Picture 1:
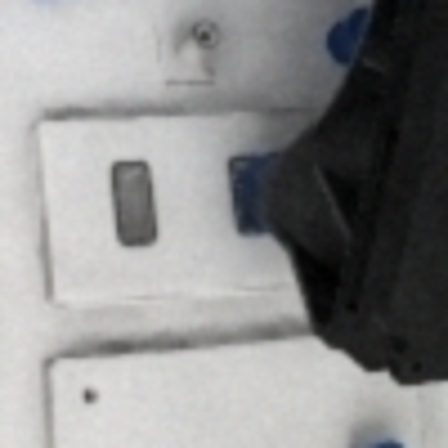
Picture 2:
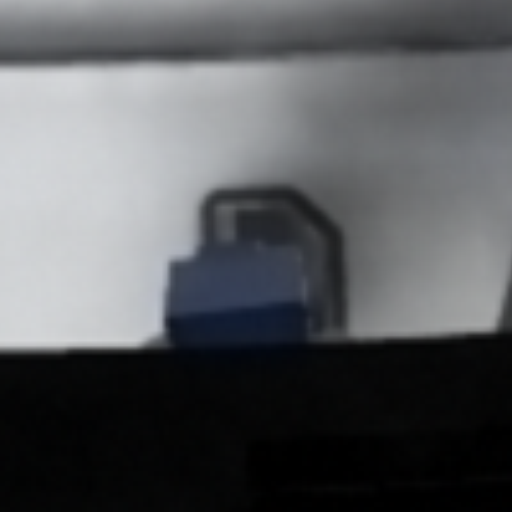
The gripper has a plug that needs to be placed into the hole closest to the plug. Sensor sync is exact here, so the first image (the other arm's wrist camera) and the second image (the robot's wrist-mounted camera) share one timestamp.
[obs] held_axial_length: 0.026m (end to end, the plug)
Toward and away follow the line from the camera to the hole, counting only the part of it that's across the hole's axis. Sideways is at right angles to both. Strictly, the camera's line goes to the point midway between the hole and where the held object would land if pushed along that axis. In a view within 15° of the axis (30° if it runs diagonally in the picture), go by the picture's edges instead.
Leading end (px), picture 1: (251, 198)
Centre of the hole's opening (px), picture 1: (254, 195)
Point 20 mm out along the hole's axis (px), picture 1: (285, 174)
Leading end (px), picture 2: (247, 317)
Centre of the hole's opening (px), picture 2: (271, 298)
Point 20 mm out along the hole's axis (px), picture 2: (252, 336)
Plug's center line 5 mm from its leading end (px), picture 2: (248, 334)
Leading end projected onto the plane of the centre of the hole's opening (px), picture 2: (250, 312)
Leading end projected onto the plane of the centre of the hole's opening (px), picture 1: (248, 200)
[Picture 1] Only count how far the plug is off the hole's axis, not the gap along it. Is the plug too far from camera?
No
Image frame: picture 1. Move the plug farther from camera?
Yes
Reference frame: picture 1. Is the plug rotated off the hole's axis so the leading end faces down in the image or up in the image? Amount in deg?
Can't tell exactly from this view: probably between 34° up and 2° down. I'd look again from closer, or from another side.
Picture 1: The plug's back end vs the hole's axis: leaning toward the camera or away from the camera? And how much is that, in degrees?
Unclear from this view: somewhere between 26° toward and 10° away. I'd look again from closer, or from another side.
